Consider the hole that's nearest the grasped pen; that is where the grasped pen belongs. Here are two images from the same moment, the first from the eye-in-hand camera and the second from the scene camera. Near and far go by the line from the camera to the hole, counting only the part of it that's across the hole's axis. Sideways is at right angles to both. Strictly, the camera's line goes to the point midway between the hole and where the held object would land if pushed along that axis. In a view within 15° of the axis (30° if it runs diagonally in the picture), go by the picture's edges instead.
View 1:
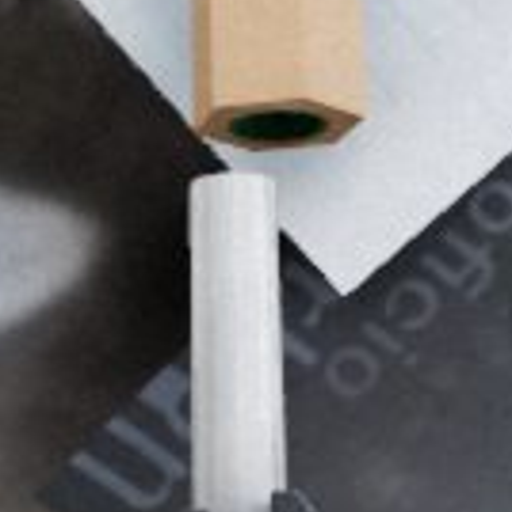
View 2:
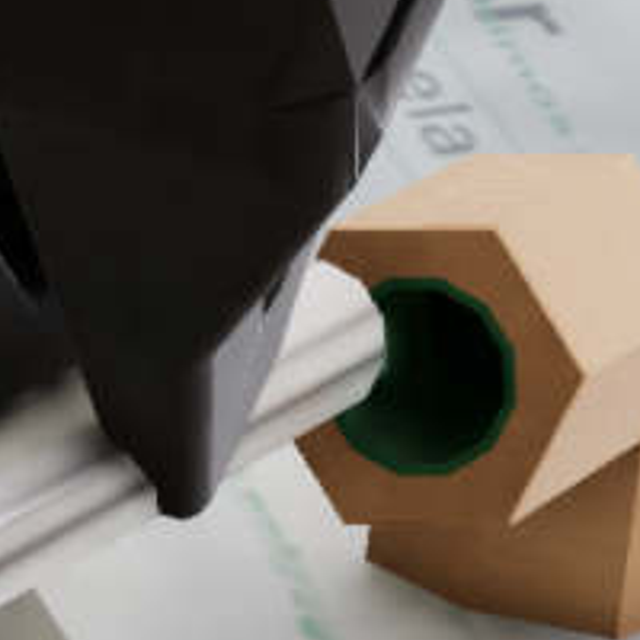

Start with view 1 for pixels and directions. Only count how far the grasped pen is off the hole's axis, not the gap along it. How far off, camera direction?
2.2 mm too close to the camera.
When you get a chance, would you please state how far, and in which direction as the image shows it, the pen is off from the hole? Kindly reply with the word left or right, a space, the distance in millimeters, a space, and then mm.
left 5.6 mm
